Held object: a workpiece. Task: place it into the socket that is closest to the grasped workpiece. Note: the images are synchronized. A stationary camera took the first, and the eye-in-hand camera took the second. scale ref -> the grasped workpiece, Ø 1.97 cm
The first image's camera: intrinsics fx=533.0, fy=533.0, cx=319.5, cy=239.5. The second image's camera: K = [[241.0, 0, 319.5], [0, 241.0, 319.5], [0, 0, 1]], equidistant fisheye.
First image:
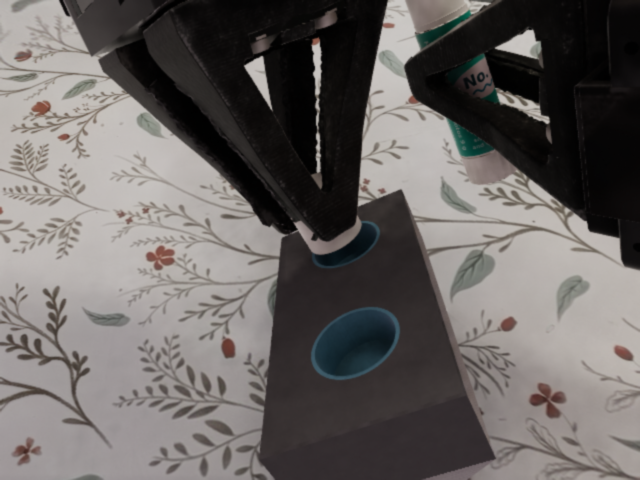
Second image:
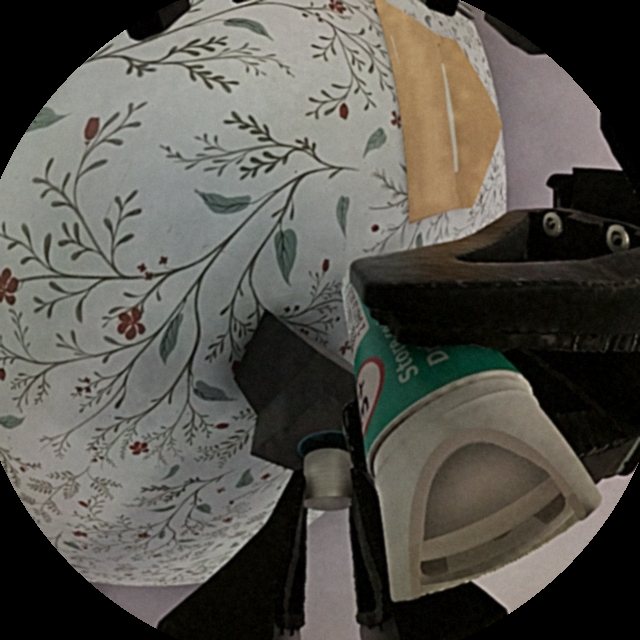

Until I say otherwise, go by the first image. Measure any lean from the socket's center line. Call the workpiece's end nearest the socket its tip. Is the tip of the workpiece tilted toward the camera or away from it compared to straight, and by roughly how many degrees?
Toward the camera, 2°
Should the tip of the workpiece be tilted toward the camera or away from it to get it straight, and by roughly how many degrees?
Away from the camera, 2°
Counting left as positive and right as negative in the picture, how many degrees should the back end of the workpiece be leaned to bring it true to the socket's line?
-3°
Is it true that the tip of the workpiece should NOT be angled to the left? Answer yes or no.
no
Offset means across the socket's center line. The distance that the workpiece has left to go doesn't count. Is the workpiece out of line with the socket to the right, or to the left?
left
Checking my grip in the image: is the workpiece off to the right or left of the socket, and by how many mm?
Left, 1.7 mm
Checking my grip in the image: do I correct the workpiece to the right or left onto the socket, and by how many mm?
Right, 1.7 mm
